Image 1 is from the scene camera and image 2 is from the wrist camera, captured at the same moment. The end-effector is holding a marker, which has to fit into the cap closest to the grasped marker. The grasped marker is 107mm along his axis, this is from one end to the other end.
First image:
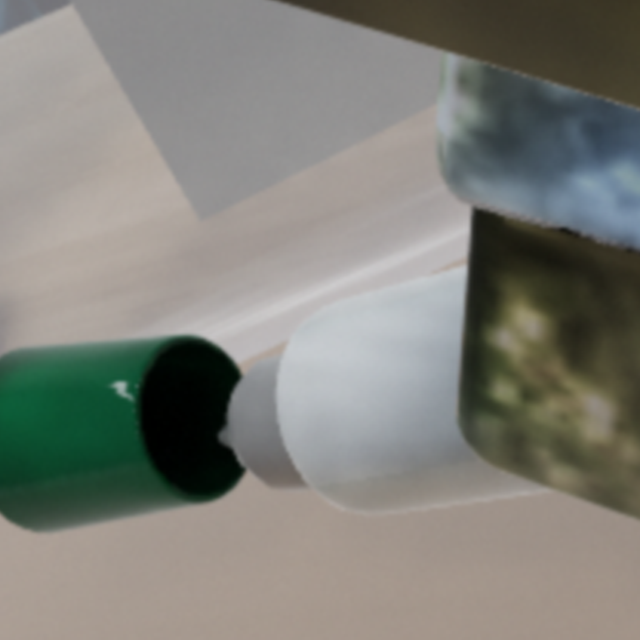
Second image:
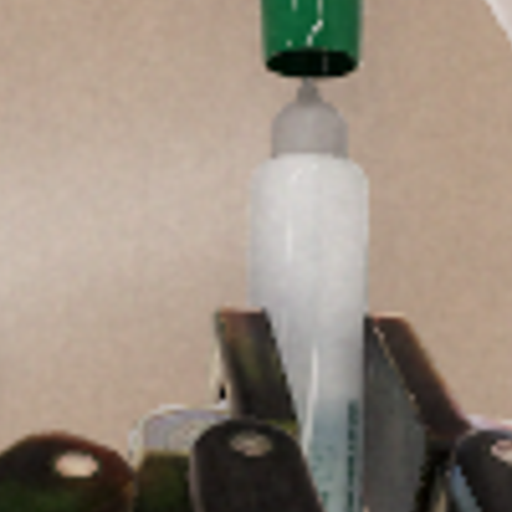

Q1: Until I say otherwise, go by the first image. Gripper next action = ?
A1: Tilt the marker's back end 3 deg toward the bottom of the picture and 3 deg to the far side, pivoting on its leading end. Shift the marker 1.9 mm toward the top of the picture and 1.3 mm to the near side. Then slide it straight in.
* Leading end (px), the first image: (222, 437)
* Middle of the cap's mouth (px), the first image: (198, 418)
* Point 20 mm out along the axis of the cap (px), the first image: (373, 395)
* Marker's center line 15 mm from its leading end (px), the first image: (344, 411)
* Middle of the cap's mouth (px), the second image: (311, 64)
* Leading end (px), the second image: (308, 77)
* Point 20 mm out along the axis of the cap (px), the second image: (311, 193)
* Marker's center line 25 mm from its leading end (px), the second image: (308, 235)
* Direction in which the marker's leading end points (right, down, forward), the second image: [0.06, -0.97, 0.25]
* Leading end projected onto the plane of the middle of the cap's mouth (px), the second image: (308, 69)
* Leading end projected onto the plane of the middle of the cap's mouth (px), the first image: (211, 438)
